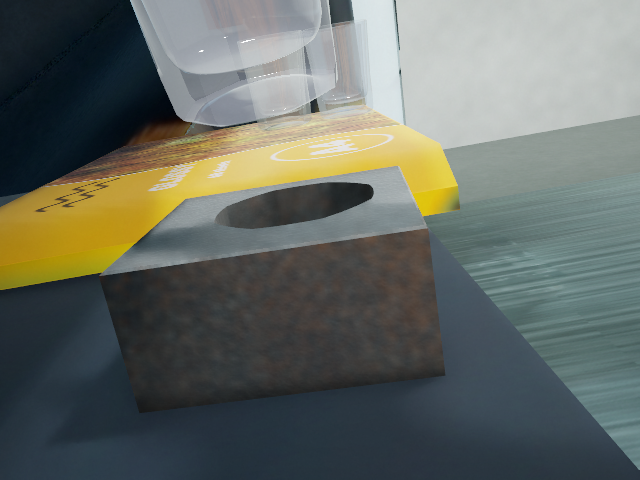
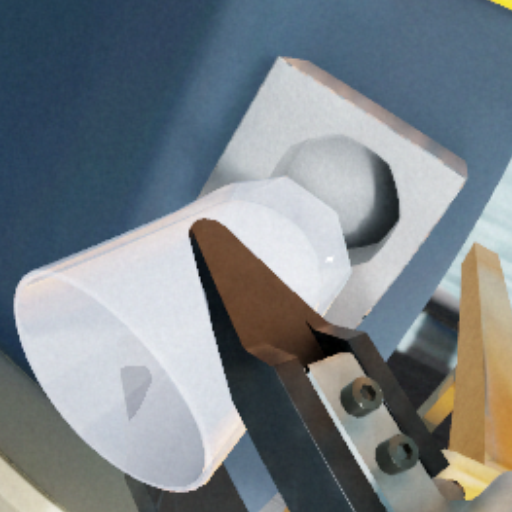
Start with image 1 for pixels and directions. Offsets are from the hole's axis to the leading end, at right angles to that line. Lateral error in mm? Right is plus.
-3.4 mm
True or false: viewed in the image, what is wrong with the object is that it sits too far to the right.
False
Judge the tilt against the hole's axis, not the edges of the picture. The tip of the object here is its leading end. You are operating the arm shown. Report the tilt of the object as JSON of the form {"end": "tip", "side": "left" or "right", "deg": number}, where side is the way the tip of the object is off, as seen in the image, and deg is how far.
{"end": "tip", "side": "right", "deg": 5}
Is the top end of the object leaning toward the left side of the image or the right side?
Left side
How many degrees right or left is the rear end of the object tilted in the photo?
5° left.
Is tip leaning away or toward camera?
away
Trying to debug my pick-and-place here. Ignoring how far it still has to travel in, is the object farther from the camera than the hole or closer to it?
Closer
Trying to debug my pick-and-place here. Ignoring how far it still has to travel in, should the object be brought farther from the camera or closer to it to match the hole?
Farther
